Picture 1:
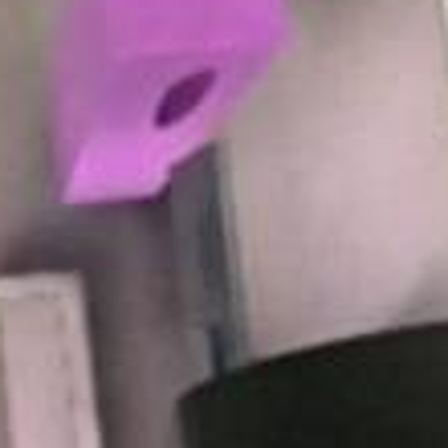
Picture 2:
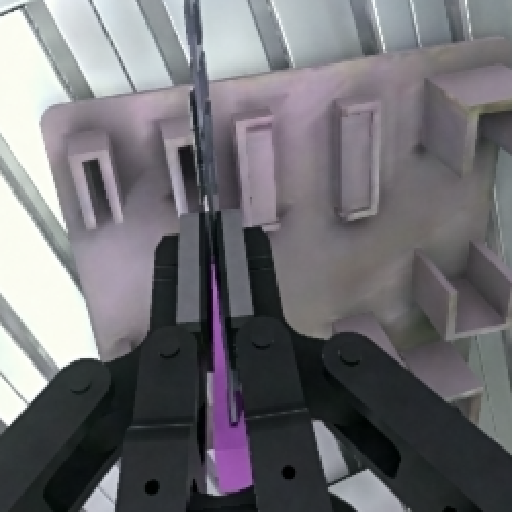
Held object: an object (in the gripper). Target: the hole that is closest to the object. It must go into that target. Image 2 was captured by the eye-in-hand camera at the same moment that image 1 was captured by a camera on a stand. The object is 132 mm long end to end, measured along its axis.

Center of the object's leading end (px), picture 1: (193, 153)
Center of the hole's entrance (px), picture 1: (181, 101)
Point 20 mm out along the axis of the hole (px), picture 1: (201, 265)
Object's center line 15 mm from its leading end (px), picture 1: (207, 283)
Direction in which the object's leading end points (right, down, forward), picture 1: [-0.10, -0.99, 0.04]
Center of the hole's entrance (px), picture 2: (233, 389)
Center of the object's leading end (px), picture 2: (233, 388)
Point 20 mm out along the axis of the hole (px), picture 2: (229, 348)
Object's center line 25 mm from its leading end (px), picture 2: (227, 329)
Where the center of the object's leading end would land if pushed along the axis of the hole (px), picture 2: (235, 403)
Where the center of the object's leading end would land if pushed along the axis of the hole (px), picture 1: (186, 90)
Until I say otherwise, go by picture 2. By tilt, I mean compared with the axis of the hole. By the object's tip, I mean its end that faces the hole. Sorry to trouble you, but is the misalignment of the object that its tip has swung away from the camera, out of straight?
No
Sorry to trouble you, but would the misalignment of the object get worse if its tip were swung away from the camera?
No
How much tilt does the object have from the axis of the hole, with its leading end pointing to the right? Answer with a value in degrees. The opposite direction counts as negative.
-0.5
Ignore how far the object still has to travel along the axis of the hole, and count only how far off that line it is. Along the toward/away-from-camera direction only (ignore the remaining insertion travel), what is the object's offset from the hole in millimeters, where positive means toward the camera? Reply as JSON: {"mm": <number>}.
{"mm": 6.2}
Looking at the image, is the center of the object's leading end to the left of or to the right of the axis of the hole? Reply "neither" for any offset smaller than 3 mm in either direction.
neither
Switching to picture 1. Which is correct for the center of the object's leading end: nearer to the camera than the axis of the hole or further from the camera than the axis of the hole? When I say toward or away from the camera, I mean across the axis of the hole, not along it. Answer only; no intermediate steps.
Nearer
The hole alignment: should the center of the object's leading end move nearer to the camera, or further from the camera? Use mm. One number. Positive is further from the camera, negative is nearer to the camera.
6.1
